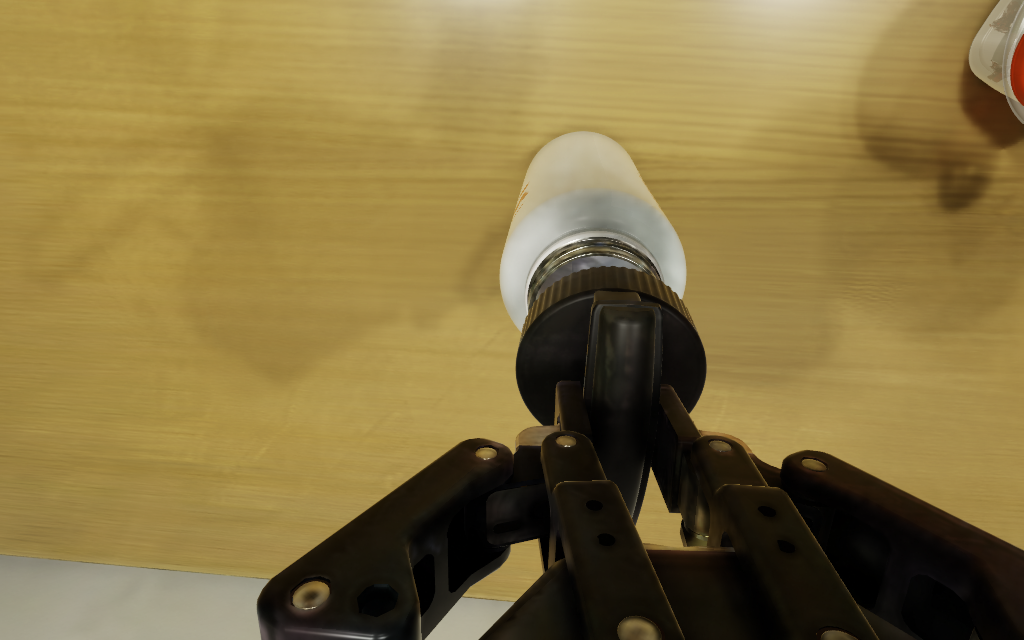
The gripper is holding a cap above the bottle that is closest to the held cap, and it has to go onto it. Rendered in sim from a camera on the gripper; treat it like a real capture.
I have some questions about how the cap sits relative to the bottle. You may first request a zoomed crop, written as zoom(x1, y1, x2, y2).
zoom(430, 170, 730, 470)
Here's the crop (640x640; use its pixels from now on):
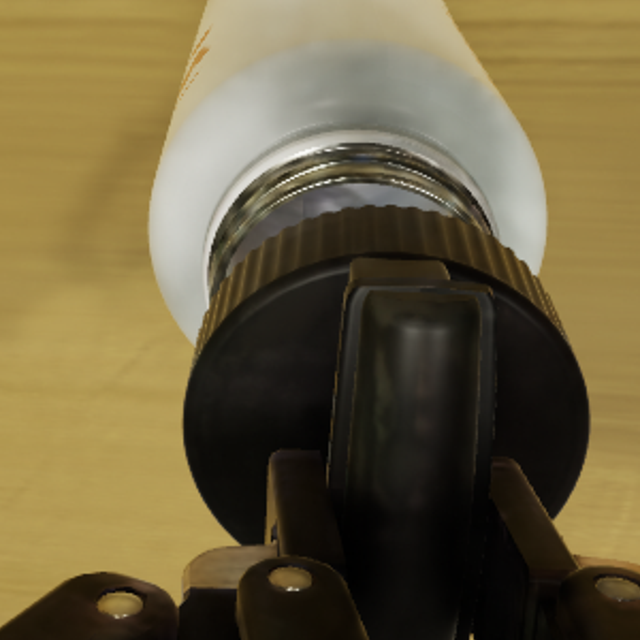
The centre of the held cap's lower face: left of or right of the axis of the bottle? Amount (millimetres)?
2.4 mm right
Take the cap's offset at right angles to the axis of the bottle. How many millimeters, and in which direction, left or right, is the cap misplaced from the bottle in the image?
2.4 mm, right
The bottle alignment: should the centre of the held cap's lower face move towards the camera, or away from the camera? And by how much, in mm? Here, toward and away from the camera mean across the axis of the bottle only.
3.1 mm towards
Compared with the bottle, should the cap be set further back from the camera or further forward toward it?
Further forward
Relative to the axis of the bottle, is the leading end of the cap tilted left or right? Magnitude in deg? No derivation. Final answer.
1° right
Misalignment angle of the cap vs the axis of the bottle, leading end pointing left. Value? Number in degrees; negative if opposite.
-1
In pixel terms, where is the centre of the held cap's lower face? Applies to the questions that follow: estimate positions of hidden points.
(375, 373)
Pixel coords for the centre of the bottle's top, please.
(355, 312)
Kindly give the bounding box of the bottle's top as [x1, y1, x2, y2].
[209, 175, 503, 435]
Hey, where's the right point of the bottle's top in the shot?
(505, 293)
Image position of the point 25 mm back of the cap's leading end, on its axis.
(382, 447)
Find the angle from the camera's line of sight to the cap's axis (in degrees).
30
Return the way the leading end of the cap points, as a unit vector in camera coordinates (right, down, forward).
[0.11, -0.45, 0.89]
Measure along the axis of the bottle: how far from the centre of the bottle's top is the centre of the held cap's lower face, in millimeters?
20.5 mm
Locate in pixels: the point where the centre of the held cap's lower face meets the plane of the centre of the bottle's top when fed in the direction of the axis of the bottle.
(368, 323)
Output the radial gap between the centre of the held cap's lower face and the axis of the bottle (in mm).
3.9
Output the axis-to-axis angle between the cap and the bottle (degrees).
1
